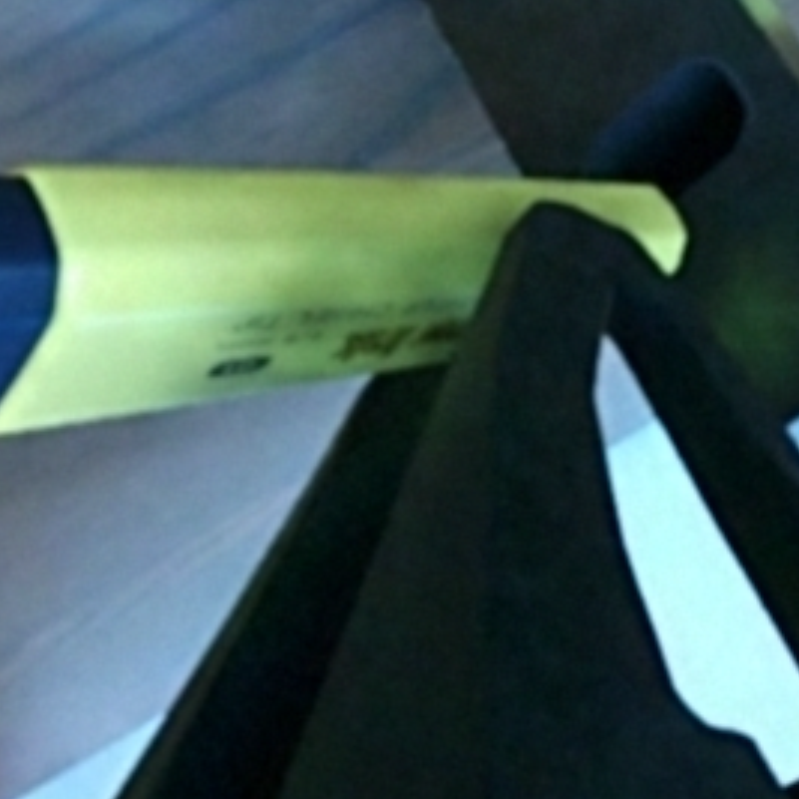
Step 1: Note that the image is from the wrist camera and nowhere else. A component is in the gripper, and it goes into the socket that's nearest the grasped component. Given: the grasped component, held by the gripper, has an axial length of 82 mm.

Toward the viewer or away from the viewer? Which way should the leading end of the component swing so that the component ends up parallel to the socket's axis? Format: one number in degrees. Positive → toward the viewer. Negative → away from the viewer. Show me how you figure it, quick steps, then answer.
Leading end at [611, 262]
50 mm back along its center line: [301, 284]
If it were straight, that would be at [334, 223]
The difference has a component of 21.9 px away from the viewer
At about 8.12 px/mm, that's 21.9 / 8.12 = 2.7 mm
Its rear end leans asin(2.7 / 50) = 3° that way, so its leading end points toward the viewer
=> -3
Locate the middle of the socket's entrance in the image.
[664, 143]
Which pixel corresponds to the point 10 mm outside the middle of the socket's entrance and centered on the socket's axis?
[631, 130]
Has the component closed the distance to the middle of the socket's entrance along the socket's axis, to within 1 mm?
No
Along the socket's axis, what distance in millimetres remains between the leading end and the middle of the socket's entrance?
11.5 mm
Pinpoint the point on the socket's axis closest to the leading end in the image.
[626, 128]
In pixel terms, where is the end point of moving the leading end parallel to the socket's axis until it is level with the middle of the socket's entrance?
[650, 267]
